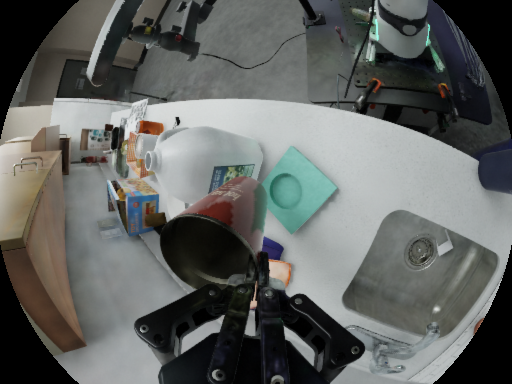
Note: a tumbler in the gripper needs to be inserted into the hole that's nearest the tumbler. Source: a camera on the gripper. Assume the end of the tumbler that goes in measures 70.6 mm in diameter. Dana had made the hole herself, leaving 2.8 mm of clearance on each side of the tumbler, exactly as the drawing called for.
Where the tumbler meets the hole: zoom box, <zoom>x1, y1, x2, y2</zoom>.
<zoom>100, 120, 330, 350</zoom>
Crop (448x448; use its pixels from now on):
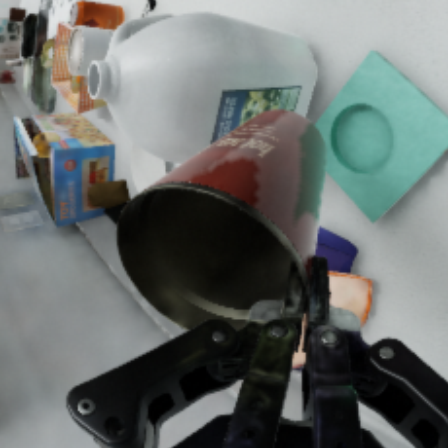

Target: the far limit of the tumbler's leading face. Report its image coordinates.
(243, 165)

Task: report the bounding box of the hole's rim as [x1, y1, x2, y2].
[330, 103, 393, 173]

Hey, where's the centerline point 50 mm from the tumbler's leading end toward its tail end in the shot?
(263, 183)

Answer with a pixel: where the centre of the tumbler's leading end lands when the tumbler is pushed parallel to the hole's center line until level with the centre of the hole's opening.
(361, 137)

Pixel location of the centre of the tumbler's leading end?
(281, 153)

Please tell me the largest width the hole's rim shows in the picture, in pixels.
70 px

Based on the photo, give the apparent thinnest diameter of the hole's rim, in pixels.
63 px

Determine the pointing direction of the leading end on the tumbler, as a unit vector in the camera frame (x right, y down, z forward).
[0.18, -0.34, 0.92]

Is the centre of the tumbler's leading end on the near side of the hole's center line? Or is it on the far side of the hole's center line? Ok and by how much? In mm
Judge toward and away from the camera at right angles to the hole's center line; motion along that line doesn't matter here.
Hard to tell from this view: probably between 7 mm to the near side and 3 mm to the far side. I'd look again from closer, or from another side.

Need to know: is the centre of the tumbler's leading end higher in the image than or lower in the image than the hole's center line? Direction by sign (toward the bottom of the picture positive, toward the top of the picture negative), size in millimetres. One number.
-1

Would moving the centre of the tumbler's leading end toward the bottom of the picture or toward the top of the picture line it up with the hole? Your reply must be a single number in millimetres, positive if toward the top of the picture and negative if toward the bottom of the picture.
-1

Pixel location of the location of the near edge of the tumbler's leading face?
(324, 139)

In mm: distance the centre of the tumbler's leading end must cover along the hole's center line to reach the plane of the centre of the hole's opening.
Unclear from this far: roughly 114 to 153 mm. A closer look would settle it.

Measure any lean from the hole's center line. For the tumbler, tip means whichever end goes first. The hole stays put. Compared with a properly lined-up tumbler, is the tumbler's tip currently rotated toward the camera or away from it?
The tip is rotated 20° away from the camera.
